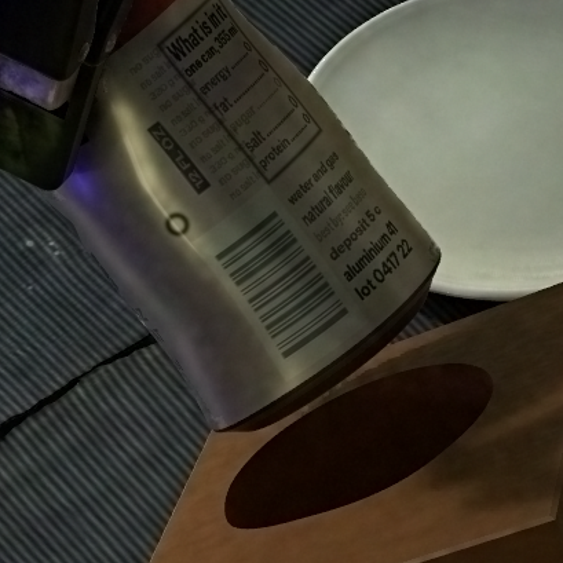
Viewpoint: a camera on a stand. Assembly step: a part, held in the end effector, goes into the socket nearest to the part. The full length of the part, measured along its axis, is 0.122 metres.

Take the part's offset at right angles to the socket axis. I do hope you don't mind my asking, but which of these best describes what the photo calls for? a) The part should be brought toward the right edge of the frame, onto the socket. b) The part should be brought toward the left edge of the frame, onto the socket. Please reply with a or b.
b
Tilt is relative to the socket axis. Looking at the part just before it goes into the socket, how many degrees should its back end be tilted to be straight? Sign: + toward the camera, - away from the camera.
+6°
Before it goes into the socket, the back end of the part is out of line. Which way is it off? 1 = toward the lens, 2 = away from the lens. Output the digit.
2
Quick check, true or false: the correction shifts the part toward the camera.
True
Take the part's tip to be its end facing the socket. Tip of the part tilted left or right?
Right
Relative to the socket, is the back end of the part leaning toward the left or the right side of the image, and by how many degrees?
Toward the left side, 11 degrees
